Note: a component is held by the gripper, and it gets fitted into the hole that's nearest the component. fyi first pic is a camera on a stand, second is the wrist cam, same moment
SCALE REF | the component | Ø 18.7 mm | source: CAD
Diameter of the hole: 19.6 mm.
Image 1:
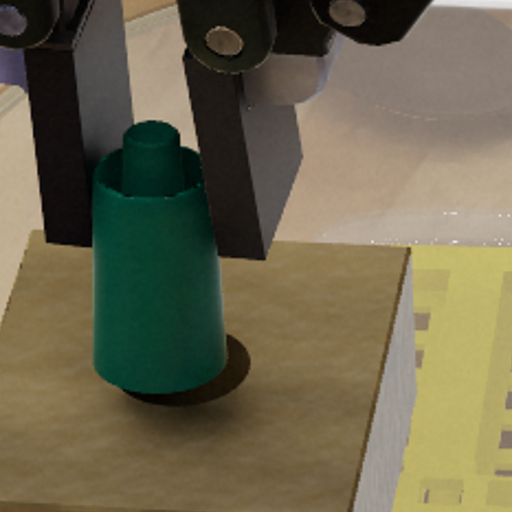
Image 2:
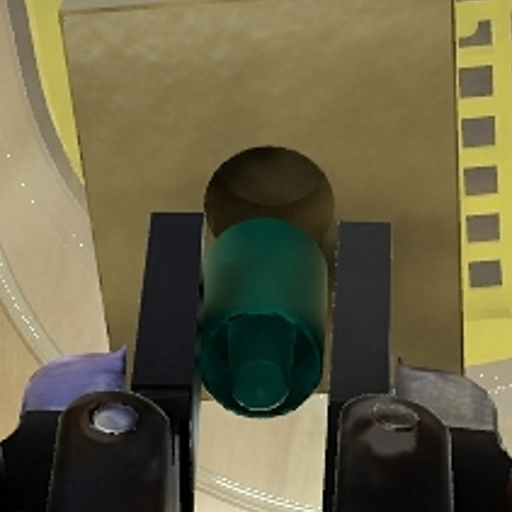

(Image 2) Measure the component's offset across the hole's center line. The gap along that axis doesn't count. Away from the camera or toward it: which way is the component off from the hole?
away

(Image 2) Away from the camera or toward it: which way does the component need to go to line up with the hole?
toward

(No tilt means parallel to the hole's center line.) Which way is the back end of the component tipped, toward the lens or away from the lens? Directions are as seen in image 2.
Toward the lens

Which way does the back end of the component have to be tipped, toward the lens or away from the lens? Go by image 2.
Away from the lens
